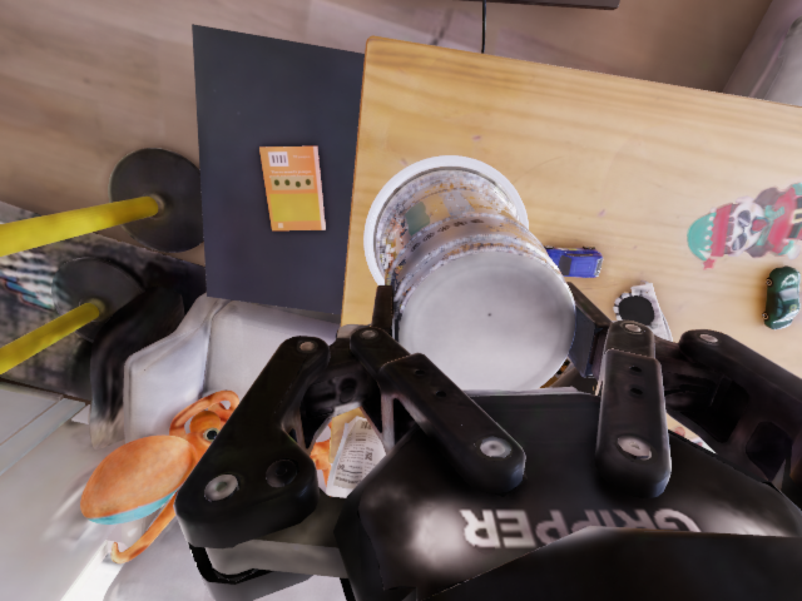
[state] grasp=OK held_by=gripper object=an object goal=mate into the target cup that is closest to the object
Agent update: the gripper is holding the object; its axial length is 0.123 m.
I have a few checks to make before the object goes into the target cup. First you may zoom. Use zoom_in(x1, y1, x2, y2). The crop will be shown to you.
zoom_in(300, 110, 610, 420)
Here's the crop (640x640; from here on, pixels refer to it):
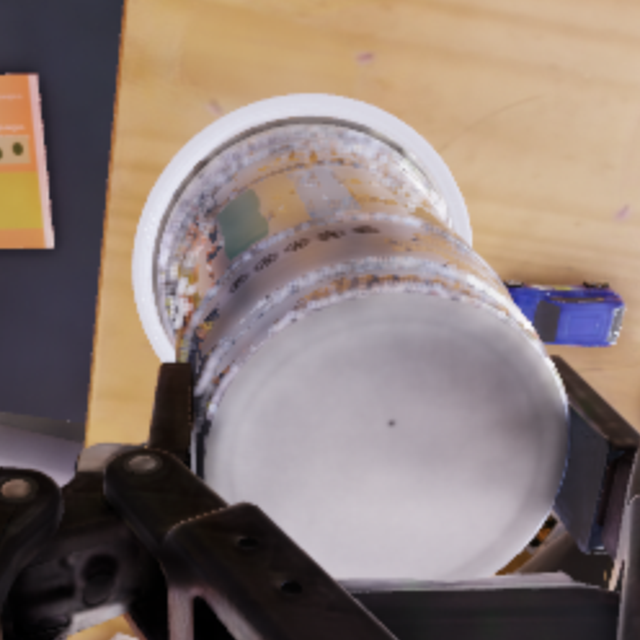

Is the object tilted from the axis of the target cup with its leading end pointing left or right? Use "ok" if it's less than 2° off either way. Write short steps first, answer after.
Leading end at (302, 275)
50 mm back along its center line: (324, 328)
If it were straight, that would be at (322, 323)
The difference has a component of 2.0 px right
At about 3.88 px/mm, that's 2.0 / 3.88 = 0.5 mm
Its tail end leans asin(0.5 / 50) = 1° that way, so its leading end points left
=> ok

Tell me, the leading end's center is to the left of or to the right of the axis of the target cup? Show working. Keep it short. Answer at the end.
Leading end at (302, 275), target cup at (302, 276)
Gap along the axis ≈ 20.7 mm
Pushed straight in, it lands at (296, 260)
Its miss has a component of 6.3 px left
Scale that way ≈ 2.93 px/mm
Offset = 6.3 / 2.93 = 2.2 mm
=> left

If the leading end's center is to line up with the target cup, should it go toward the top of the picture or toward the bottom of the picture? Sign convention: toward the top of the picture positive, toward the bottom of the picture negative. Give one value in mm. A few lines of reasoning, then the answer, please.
Leading end at (302, 275), target cup at (302, 276)
Gap along the axis ≈ 20.7 mm
Pushed straight in, it lands at (296, 260)
Its miss has a component of 15.7 px toward the top of the picture
Scale that way ≈ 2.9 px/mm
Offset = 15.7 / 2.9 = 5.4 mm
=> -5.4

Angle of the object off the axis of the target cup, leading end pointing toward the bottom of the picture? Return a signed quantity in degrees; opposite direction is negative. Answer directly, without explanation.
-1

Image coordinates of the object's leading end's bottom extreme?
(296, 412)

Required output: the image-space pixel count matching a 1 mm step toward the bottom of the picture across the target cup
2.9

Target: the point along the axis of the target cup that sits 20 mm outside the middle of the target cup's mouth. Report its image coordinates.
(308, 291)

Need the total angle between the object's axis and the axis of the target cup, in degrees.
1
